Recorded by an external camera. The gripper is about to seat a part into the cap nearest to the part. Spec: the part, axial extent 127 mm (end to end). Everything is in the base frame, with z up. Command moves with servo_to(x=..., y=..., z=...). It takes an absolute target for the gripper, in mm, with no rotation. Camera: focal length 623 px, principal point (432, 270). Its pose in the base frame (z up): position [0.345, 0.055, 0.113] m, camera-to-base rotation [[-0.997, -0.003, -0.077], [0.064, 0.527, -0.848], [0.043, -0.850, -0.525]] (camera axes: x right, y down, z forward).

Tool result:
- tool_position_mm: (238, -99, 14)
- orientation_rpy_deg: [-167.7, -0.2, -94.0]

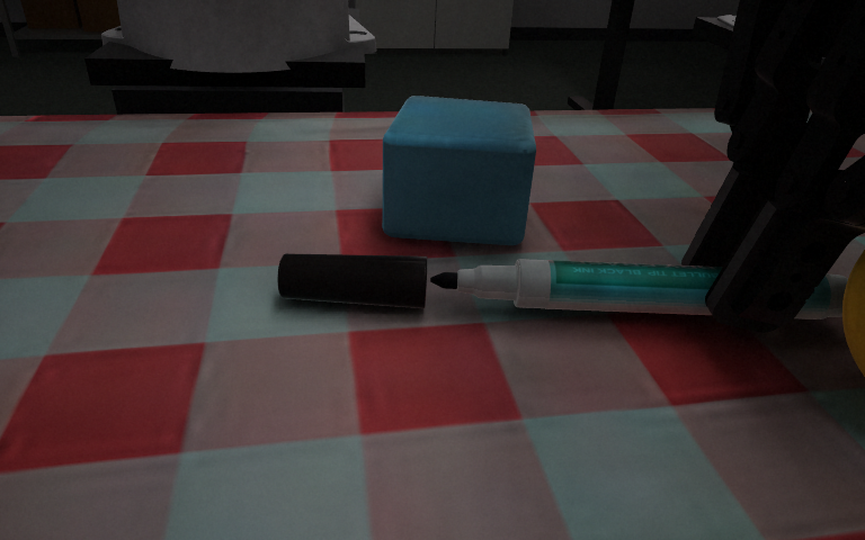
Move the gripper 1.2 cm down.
servo_to(x=238, y=-99, z=2)
